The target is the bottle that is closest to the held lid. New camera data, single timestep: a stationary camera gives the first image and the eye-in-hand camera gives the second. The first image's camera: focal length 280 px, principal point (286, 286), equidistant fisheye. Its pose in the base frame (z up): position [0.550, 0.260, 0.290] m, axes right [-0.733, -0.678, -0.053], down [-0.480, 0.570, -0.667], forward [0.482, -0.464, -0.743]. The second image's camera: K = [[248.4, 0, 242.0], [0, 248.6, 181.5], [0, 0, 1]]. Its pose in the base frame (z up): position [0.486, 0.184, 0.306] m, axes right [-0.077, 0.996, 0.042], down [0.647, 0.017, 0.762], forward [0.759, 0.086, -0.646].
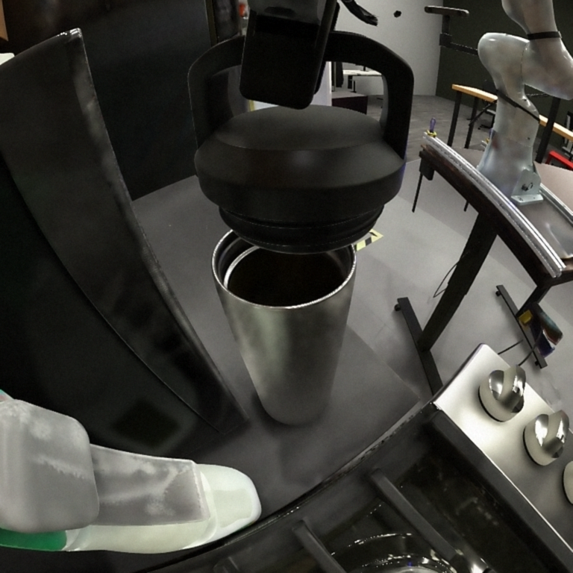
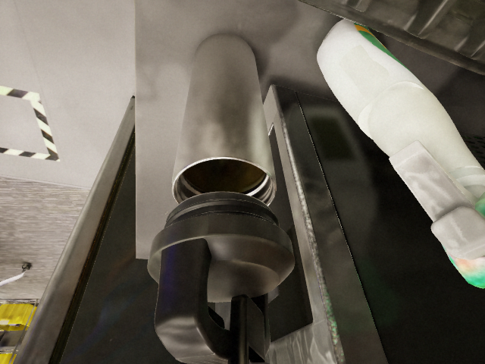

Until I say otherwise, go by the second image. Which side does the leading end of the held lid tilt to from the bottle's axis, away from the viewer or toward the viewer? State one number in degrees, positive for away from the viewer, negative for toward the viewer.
1

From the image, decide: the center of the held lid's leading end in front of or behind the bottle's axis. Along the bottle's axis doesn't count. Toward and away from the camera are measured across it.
in front

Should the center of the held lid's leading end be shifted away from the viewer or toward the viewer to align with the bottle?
away

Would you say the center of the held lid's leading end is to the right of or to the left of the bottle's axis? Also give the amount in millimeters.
left, 1 mm

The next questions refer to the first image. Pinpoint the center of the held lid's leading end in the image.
(301, 206)

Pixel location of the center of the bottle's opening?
(283, 251)

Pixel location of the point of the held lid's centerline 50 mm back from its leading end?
(298, 84)

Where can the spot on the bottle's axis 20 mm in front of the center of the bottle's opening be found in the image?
(280, 218)

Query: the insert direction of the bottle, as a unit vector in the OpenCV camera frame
[0.05, 0.67, 0.74]

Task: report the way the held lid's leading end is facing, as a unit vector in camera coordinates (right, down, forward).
[0.04, 0.65, 0.76]

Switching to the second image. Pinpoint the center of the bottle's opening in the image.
(224, 194)

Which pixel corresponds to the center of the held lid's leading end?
(222, 222)

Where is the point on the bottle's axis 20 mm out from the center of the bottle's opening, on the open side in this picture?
(224, 218)

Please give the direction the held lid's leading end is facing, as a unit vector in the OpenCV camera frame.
[-0.05, -0.75, 0.66]

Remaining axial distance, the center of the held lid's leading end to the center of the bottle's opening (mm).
30 mm

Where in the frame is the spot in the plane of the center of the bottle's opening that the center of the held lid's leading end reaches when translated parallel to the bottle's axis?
(223, 183)

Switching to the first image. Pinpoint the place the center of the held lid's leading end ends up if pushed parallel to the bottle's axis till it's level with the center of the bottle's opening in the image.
(302, 259)

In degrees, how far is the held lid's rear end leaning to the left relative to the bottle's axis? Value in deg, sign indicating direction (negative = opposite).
-1
